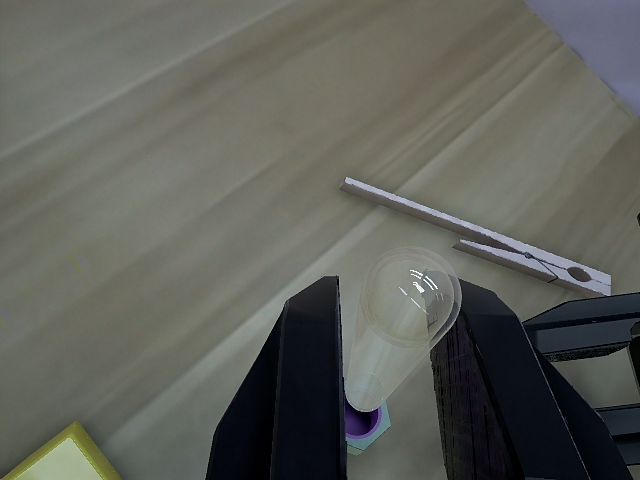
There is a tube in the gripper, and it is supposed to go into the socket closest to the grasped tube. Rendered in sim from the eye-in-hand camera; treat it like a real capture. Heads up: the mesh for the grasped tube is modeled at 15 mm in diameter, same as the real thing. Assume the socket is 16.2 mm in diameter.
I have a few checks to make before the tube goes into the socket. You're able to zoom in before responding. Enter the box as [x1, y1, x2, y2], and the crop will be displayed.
[280, 320, 420, 460]
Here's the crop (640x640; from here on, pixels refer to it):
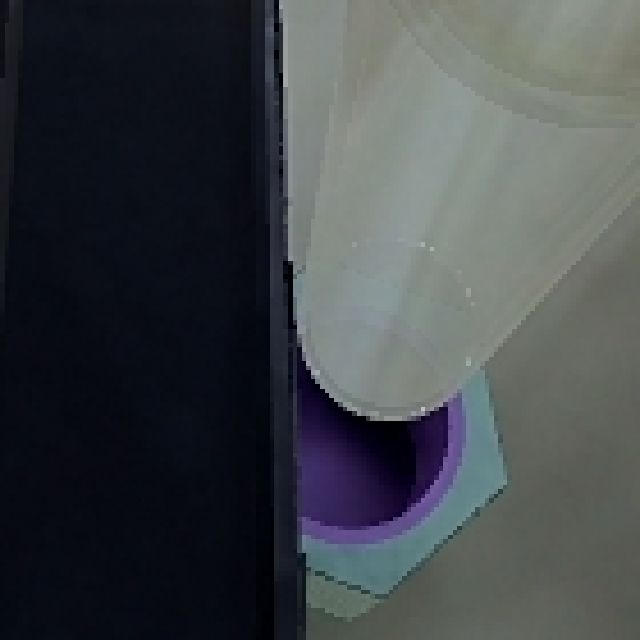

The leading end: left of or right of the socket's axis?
right

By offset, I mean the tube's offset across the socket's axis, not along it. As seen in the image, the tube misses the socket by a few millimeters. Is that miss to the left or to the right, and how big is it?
To the right, 3 mm

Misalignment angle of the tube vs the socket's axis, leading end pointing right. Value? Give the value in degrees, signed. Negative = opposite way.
1

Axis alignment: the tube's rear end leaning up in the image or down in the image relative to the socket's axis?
down

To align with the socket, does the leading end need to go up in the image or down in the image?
down

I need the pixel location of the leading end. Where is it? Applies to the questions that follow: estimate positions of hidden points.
(390, 324)

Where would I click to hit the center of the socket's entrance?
(349, 423)

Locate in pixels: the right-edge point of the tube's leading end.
(483, 324)

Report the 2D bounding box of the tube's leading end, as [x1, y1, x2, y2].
[298, 231, 482, 420]

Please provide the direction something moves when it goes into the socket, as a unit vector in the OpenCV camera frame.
[0.01, 0.38, 0.93]

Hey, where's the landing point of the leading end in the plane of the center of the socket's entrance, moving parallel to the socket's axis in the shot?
(387, 329)
